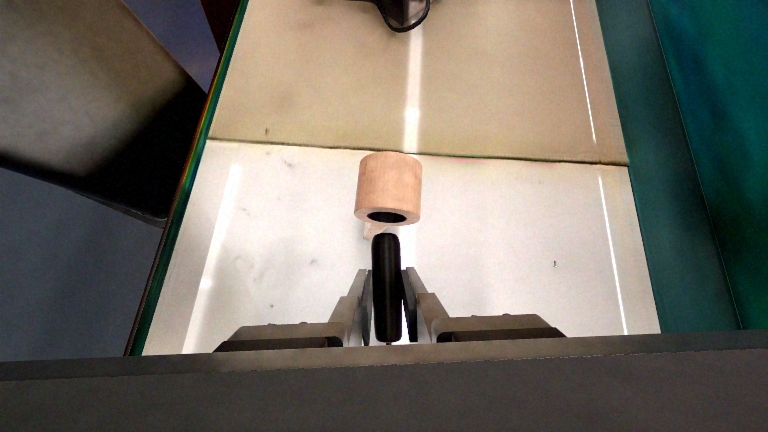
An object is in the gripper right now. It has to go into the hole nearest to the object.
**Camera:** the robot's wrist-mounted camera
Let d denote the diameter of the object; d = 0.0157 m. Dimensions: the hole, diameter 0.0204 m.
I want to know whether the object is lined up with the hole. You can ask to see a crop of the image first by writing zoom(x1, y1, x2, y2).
zoom(340, 160, 530, 350)
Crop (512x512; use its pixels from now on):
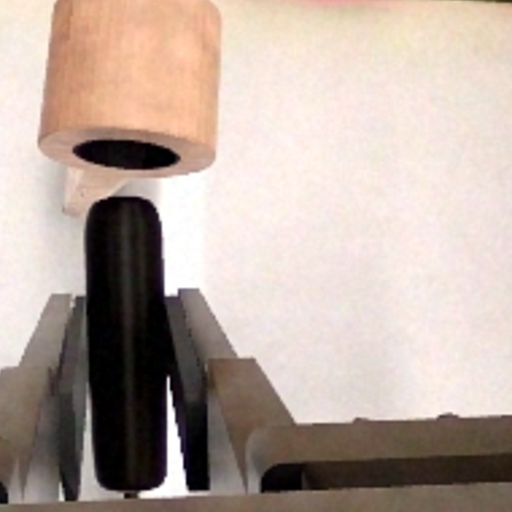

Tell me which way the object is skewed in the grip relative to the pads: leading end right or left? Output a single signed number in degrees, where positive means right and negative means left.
1

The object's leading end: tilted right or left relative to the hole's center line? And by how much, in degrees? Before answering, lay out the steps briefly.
Leading end at [122, 200]
50 mm back along its center line: [130, 468]
If it were straight, that would be at [100, 468]
The difference has a component of 30.3 px right
At about 5.48 px/mm, that's 30.3 / 5.48 = 5.5 mm
Its back end leans asin(5.5 / 50) = 6° that way, so its leading end points left
=> 6° left

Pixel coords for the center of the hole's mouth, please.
[126, 155]

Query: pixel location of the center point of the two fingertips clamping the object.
[126, 330]

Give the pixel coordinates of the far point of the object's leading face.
[121, 206]

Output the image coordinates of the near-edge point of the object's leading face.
[122, 193]

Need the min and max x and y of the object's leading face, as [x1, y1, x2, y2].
[89, 193, 155, 206]

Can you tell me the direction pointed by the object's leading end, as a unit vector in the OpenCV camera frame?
[-0.03, -0.96, 0.27]

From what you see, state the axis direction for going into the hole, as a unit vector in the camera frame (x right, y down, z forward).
[0.08, -0.96, 0.28]

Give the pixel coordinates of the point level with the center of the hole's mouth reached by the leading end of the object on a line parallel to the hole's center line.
[125, 155]
